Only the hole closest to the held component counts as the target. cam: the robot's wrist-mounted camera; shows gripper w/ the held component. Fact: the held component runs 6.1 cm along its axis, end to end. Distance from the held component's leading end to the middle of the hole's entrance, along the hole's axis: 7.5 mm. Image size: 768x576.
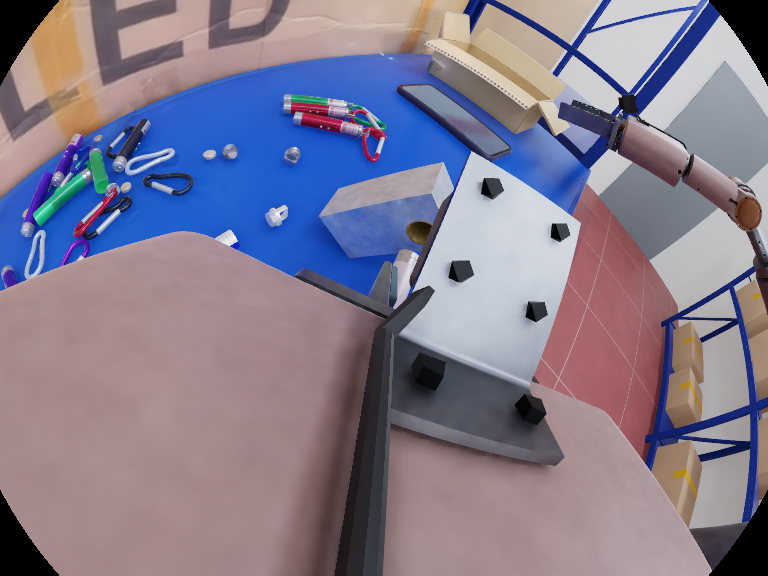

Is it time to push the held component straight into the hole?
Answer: No. Swing the held component's rear end 13 deg closer to the camera, pivoting on its leading end. Shift the held component 2.4 mm right and 10.0 mm closer to the camera. Then slide it straight in.
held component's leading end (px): [410, 253]
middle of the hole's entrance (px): [422, 233]
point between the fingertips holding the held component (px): [398, 290]
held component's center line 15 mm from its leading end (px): [400, 277]
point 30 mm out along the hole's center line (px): [406, 277]
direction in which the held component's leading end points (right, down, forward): [0.38, -0.87, 0.33]
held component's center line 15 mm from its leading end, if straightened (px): [402, 274]
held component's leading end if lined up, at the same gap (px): [419, 243]
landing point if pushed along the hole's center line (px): [414, 243]
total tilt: 13 deg
